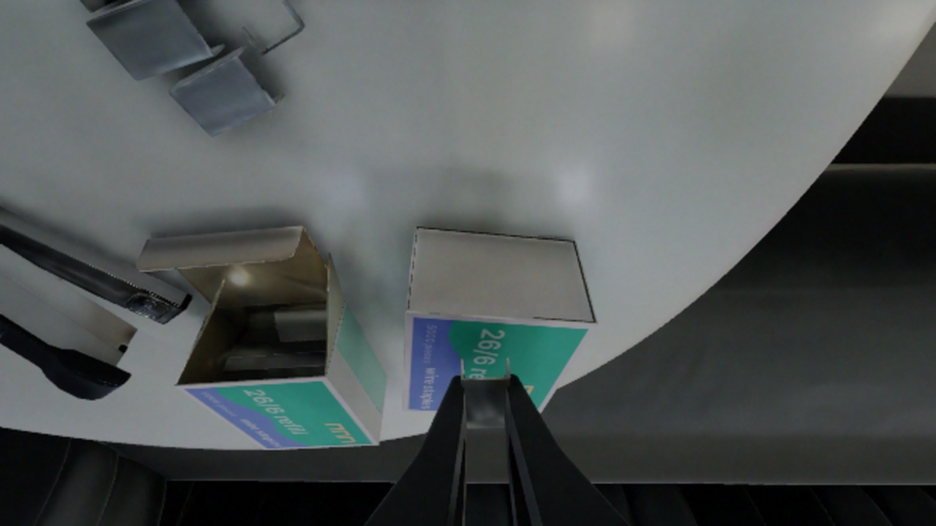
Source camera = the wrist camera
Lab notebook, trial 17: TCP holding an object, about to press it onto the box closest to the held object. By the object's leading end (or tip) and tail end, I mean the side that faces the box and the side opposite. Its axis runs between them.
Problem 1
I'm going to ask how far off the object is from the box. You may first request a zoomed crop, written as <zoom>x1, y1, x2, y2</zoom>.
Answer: <zoom>330, 96, 760, 526</zoom>
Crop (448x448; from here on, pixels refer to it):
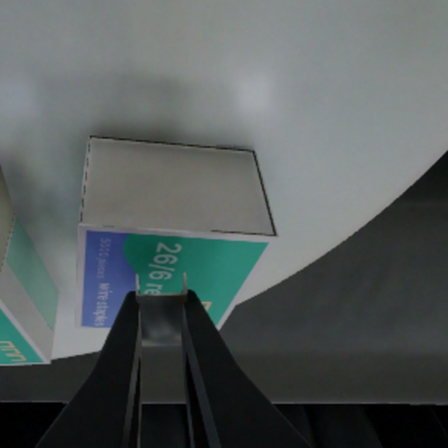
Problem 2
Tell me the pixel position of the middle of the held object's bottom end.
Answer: (160, 302)
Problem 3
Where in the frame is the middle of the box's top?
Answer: (161, 290)
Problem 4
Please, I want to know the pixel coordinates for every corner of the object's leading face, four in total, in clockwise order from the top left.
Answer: (135, 273), (185, 272), (181, 325), (140, 326)
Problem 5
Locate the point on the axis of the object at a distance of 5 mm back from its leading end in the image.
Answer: (161, 319)
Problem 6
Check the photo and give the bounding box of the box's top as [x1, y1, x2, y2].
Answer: [74, 224, 281, 335]
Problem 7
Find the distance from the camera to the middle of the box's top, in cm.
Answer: 13.9 cm
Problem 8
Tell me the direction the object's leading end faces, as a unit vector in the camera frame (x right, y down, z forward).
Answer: [-0.01, -0.72, 0.70]
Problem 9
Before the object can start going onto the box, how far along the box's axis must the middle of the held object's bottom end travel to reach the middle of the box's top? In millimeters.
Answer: 10.6 mm
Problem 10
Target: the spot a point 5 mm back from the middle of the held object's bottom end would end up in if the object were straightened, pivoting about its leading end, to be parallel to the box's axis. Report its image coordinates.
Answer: (161, 319)
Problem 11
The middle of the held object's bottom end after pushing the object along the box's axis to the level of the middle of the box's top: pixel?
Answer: (159, 267)
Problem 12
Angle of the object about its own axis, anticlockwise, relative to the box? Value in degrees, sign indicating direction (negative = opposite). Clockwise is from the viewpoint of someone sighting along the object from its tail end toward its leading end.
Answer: 9
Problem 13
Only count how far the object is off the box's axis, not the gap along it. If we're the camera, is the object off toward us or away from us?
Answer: toward us
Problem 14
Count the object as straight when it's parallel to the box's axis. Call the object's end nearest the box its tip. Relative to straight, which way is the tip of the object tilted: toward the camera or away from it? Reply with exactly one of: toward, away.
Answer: away
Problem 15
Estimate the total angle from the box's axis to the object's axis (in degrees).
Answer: 2 deg
